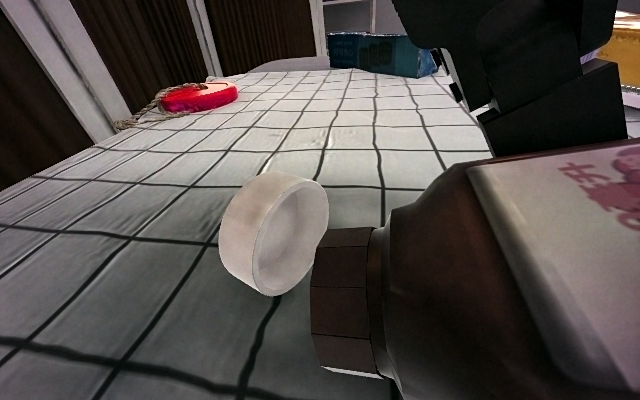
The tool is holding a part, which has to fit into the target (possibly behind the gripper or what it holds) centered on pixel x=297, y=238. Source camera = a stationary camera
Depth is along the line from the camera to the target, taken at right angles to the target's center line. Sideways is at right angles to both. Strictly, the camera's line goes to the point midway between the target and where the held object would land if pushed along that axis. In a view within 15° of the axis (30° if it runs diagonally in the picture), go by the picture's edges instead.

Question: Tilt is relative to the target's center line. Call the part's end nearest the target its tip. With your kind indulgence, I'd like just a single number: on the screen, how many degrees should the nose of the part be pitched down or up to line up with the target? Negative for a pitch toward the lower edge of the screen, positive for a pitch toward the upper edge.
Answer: +23°
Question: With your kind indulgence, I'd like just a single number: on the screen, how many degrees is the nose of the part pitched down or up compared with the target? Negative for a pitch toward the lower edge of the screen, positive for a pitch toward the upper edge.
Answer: -23°
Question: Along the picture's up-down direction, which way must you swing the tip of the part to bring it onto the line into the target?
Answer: Upward
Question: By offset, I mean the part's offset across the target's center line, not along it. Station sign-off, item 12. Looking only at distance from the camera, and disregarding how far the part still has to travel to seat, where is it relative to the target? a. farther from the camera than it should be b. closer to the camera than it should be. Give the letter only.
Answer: b
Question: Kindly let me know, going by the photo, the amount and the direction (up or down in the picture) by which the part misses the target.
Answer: Down, 9.1 mm
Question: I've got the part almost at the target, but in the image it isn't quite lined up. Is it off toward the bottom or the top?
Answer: bottom
